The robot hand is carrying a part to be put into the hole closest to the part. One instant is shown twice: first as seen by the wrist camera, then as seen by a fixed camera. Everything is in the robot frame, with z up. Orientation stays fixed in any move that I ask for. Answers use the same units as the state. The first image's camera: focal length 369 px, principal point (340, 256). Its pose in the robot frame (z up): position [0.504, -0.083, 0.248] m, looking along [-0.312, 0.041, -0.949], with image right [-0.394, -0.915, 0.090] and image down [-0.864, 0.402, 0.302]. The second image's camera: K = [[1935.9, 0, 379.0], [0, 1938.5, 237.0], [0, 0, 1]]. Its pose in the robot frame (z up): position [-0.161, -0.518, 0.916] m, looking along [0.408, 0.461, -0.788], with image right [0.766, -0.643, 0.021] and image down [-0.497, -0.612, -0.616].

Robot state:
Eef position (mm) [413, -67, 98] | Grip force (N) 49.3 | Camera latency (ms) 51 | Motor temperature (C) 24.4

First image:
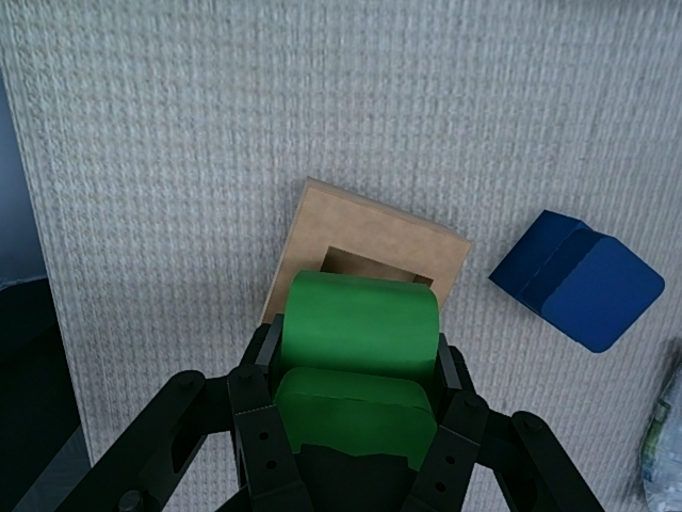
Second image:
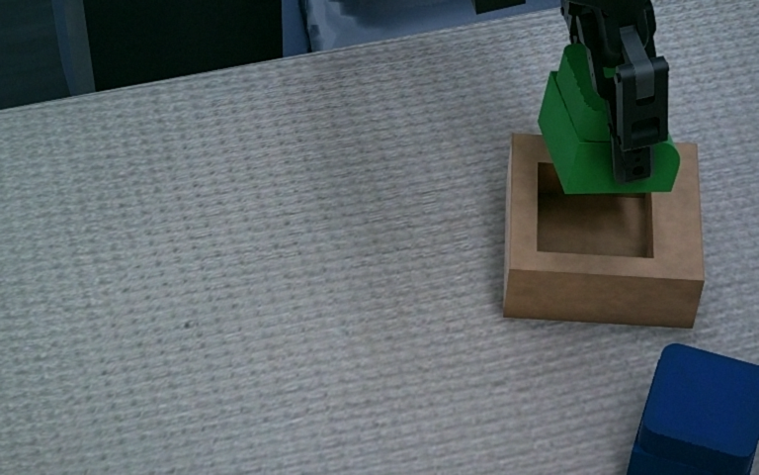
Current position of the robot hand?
[413, -67, 98]
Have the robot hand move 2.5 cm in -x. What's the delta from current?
[-25, 0, 0]
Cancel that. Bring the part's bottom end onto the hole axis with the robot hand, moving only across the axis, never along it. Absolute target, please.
[406, -73, 98]
